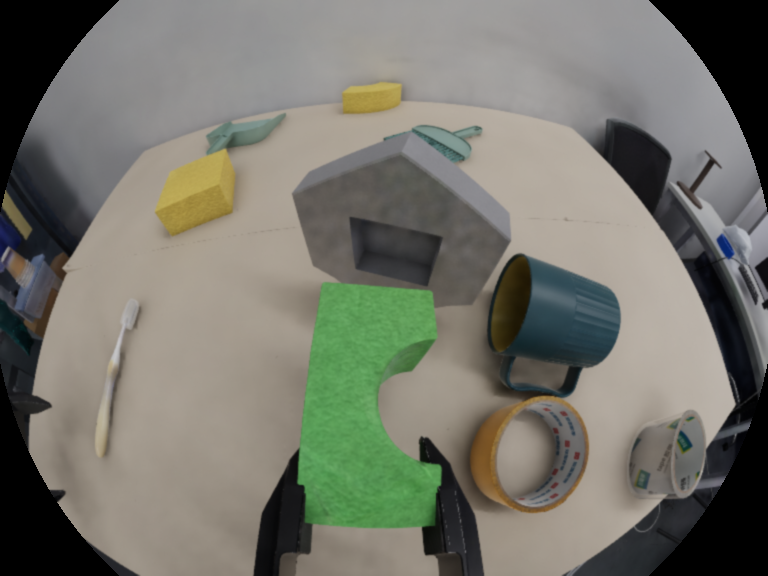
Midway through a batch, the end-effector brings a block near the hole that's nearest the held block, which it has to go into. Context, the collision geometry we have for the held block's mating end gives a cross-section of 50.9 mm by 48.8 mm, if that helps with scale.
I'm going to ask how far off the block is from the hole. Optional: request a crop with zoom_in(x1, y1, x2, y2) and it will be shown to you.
zoom_in(110, 130, 530, 550)
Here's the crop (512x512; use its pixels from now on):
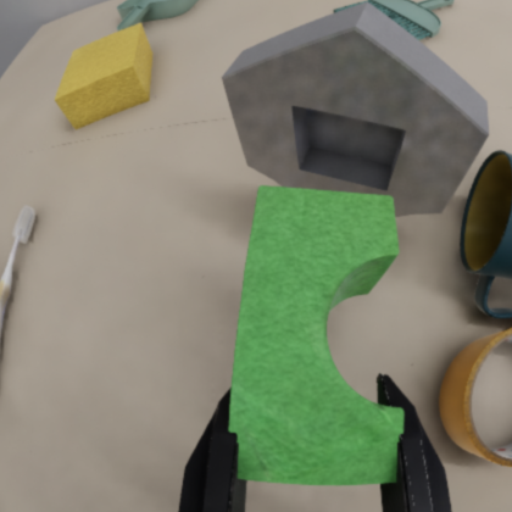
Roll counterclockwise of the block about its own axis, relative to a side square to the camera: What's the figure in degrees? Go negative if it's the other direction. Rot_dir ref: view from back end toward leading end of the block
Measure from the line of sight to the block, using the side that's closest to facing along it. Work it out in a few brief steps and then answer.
Across its leading end, its midline runs from (263, 216) to (378, 226)
Square to the camera, that would run from (263, 218) to (379, 224)
So it's rolled about 3° clockwise
Answer: -3
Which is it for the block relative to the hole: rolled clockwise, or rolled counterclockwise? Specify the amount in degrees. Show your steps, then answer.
Across its leading end, its midline runs from (263, 216) to (378, 226)
Matched to the hole, that would run from (263, 219) to (379, 223)
So it's rolled about 4° clockwise
Answer: 4° clockwise
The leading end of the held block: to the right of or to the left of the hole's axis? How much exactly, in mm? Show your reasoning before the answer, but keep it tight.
Leading end at (321, 221), hole at (344, 152)
Gap along the axis ≈ 39.4 mm
Pushed straight in, it lands at (344, 152)
Its miss has a component of 0.3 px left
Scale that way ≈ 2.04 px/mm
Offset = 0.3 / 2.04 = 0.1 mm
Answer: 0.1 mm left
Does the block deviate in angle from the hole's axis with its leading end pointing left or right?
Left
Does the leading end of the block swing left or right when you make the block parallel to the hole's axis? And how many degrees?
13° right
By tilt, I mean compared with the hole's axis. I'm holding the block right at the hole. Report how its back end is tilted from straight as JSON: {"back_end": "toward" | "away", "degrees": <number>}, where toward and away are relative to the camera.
{"back_end": "toward", "degrees": 5}
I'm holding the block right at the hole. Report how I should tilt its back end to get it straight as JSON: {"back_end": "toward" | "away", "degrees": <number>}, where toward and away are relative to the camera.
{"back_end": "away", "degrees": 5}
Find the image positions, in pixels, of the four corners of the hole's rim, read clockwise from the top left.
(291, 105), (406, 130), (387, 191), (298, 169)
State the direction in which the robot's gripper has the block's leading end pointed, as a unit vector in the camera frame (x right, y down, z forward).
[0.02, -0.82, 0.57]
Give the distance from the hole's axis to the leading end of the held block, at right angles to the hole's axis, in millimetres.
0.3
